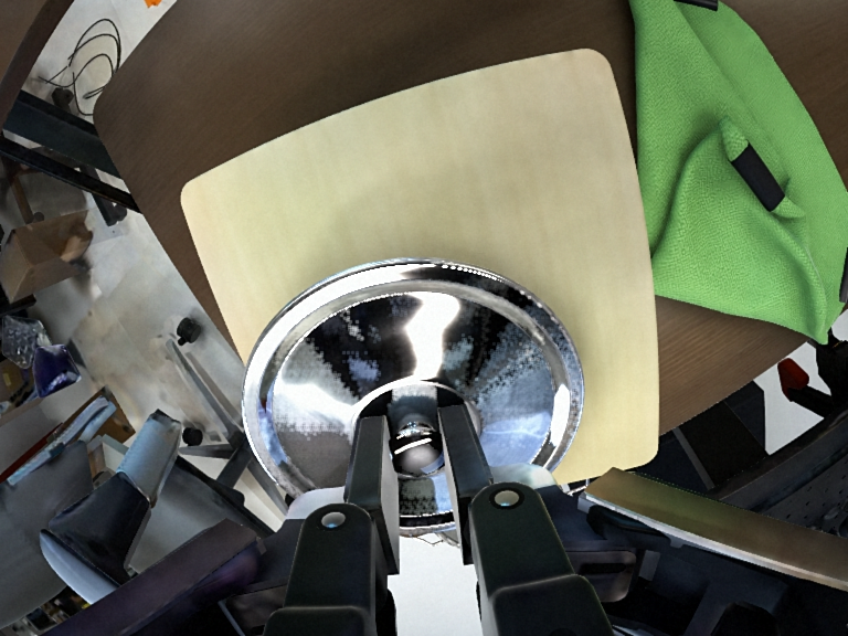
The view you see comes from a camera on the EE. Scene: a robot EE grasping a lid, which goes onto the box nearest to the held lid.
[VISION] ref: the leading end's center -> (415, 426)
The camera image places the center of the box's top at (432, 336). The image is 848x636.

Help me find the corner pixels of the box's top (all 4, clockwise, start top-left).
(174, 187), (605, 43), (659, 462), (322, 515)
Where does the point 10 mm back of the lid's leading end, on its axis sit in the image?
(417, 450)
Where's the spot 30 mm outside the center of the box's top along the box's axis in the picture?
(421, 383)
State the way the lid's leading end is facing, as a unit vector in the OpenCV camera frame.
[-0.07, -0.42, 0.91]
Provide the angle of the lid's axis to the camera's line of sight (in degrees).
39.9
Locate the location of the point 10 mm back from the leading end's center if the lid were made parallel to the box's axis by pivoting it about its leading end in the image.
(410, 449)
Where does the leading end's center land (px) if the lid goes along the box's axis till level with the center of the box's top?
(426, 377)
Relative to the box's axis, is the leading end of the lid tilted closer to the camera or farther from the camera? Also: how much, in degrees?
1.4° closer
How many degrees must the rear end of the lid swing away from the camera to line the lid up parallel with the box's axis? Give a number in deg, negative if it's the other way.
-1.4
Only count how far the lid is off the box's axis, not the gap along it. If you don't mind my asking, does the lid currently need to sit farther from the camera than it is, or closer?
closer
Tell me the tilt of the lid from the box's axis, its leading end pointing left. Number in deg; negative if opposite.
+11.3
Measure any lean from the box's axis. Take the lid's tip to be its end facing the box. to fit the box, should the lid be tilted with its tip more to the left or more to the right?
right
